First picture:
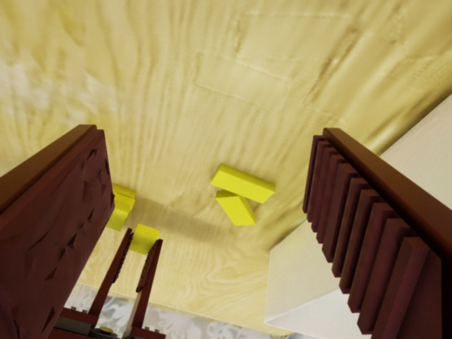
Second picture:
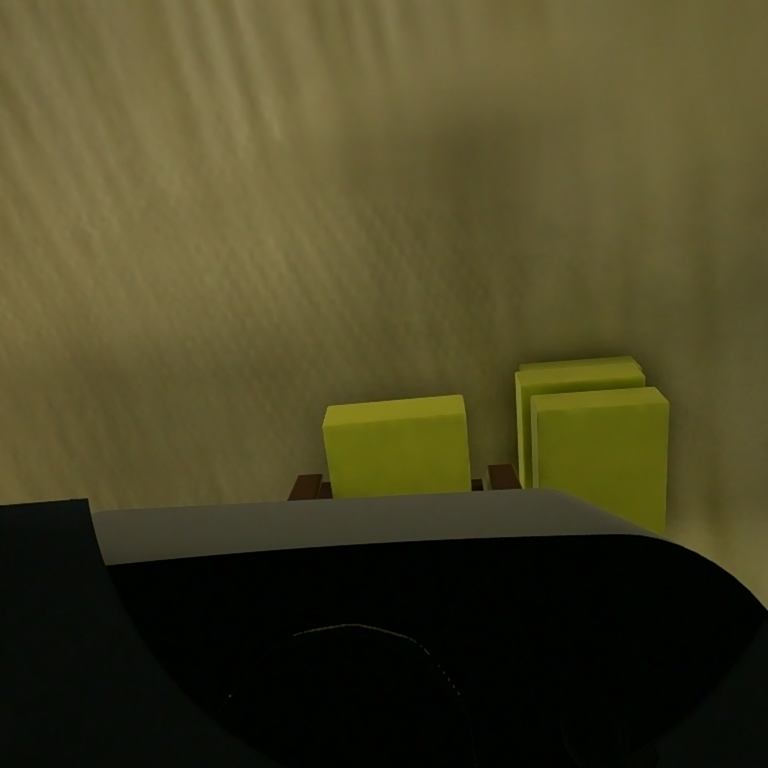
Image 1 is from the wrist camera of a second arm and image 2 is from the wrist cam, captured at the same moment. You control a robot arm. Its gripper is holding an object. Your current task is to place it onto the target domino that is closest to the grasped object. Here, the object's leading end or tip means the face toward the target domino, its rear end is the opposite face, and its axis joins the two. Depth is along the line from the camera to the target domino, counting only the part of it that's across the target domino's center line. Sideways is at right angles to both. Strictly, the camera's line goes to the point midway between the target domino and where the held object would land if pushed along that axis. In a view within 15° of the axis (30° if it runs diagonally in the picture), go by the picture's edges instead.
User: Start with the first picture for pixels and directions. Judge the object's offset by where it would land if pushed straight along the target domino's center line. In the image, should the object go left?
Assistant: Yes

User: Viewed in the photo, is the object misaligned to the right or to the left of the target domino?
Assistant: Right

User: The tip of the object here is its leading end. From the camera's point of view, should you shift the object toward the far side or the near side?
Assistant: The near side

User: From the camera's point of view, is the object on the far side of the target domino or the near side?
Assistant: The far side

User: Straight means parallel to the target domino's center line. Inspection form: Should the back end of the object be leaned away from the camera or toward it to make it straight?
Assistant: The back end should be leaned 2° away from the camera.
